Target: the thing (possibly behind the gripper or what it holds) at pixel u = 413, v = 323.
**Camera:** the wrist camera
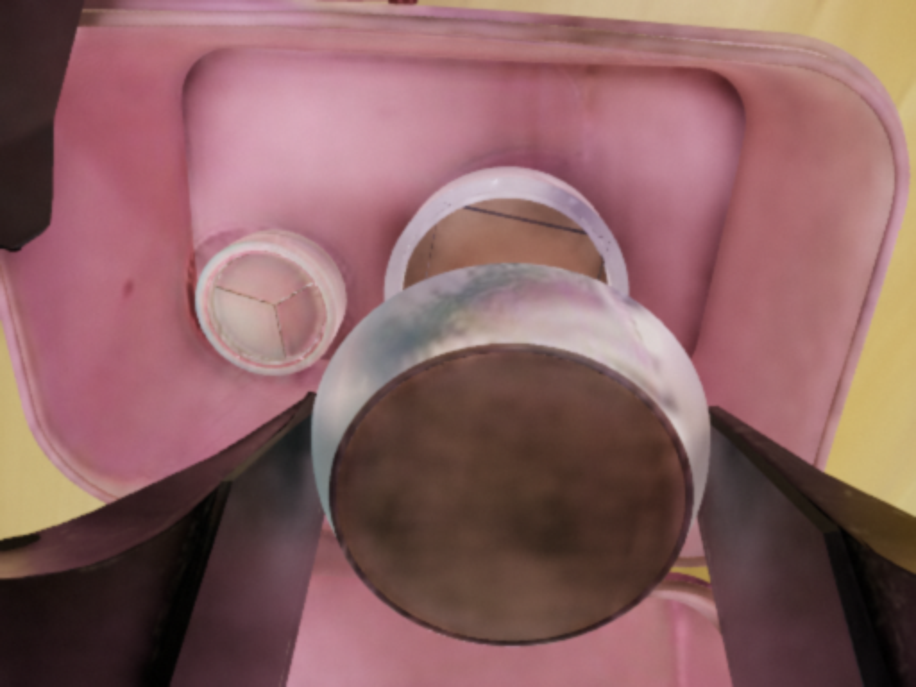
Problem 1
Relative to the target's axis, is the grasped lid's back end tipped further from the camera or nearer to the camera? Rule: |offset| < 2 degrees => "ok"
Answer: ok
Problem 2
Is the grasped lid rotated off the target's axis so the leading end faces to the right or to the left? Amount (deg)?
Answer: left, 1 degree
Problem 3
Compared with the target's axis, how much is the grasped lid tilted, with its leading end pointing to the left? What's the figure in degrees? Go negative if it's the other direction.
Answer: 1
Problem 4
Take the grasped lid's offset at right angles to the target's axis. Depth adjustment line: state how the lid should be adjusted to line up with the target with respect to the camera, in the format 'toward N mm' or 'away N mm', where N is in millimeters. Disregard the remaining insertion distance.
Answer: toward 14 mm
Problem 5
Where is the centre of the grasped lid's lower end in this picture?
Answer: (506, 454)
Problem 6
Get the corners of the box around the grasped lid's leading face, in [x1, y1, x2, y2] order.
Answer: [311, 264, 710, 606]
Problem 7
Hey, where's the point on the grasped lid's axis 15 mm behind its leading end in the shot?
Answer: (507, 501)
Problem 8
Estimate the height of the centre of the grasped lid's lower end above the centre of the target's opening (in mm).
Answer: 23 mm
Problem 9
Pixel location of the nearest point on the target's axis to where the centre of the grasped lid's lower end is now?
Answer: (397, 368)
